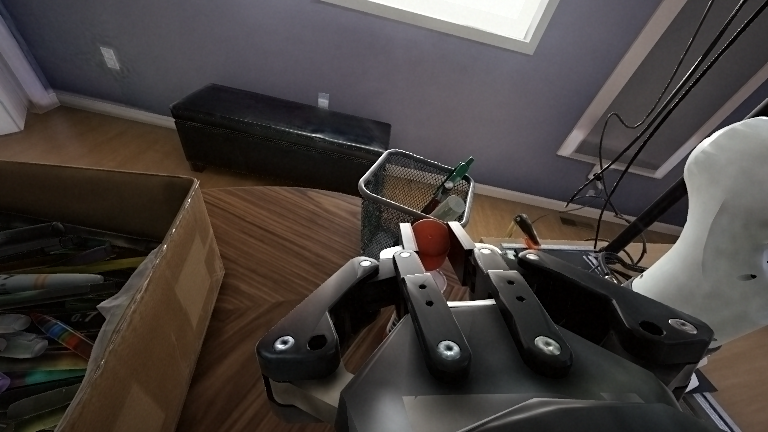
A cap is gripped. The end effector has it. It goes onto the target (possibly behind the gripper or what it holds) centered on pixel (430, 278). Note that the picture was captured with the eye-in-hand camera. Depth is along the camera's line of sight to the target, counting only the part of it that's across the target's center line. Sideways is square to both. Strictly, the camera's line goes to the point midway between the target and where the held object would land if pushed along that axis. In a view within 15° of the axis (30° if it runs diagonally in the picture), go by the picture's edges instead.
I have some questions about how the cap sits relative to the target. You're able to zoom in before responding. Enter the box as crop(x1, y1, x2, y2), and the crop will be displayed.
crop(370, 210, 500, 340)
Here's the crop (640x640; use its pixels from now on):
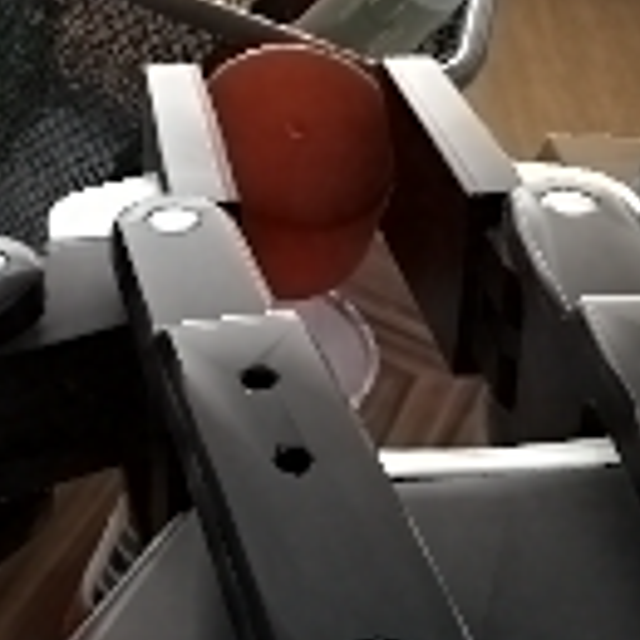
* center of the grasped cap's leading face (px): (274, 211)
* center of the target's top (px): (298, 338)
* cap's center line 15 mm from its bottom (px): (290, 155)
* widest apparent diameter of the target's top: 171 px
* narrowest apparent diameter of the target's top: 124 px
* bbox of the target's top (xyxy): [217, 271, 378, 412]
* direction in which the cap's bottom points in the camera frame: [0.00, 0.57, 0.82]
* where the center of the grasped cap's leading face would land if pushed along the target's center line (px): (233, 297)
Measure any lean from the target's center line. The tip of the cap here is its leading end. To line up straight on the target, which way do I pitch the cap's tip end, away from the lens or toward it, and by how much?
Toward the lens, 17.9°
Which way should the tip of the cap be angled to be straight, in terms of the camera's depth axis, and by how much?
Toward the camera, 17.9°
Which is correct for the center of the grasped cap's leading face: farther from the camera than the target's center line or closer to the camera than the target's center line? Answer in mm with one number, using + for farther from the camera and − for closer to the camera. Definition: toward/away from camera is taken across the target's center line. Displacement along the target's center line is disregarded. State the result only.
1.1
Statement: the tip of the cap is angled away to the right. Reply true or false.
true
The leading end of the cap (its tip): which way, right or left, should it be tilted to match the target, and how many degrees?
Left, 4.0°
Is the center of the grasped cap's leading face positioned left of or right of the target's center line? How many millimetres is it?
10.5 mm left
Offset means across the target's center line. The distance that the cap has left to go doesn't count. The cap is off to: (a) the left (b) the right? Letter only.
a
